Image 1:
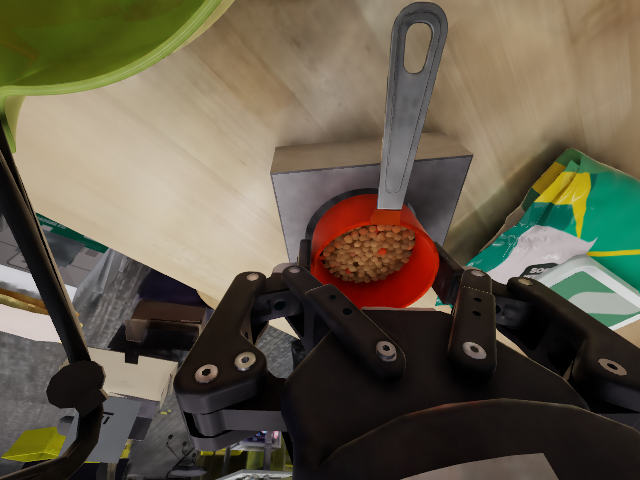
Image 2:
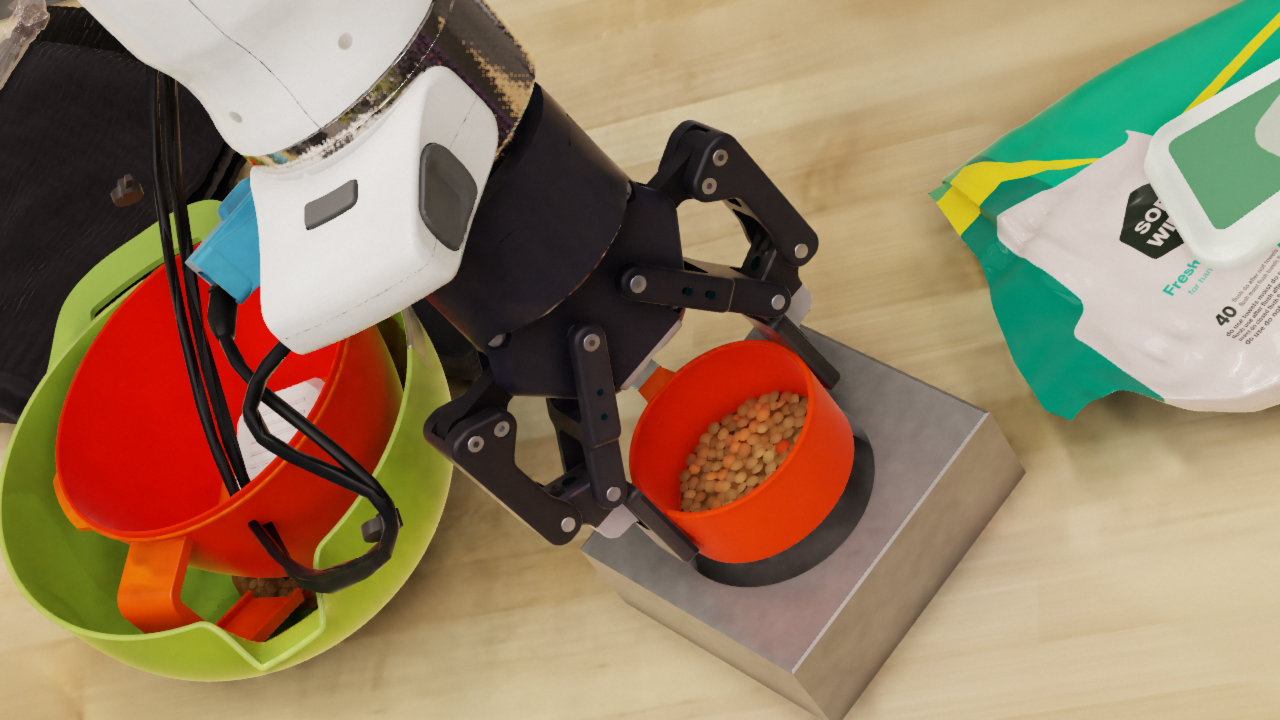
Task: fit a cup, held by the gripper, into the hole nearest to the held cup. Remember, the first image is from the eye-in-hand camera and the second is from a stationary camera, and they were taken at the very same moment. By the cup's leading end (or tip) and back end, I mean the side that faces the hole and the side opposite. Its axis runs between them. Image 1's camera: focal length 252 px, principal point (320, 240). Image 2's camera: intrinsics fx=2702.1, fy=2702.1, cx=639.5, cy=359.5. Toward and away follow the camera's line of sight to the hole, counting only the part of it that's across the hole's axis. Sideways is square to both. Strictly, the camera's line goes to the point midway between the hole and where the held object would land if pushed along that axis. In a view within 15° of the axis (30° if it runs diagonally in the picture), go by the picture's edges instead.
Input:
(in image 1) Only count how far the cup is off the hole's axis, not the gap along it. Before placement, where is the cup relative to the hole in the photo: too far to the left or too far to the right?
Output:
It's too far to the right.

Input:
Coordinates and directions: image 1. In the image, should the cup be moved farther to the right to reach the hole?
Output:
No

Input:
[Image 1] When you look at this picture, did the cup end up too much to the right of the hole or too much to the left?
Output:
right

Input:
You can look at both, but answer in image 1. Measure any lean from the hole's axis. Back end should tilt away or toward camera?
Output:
away

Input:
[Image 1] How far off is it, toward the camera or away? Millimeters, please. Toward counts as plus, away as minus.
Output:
+0.7 mm

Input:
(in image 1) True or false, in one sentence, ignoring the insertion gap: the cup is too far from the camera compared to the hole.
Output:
False, it is not too far from the camera.
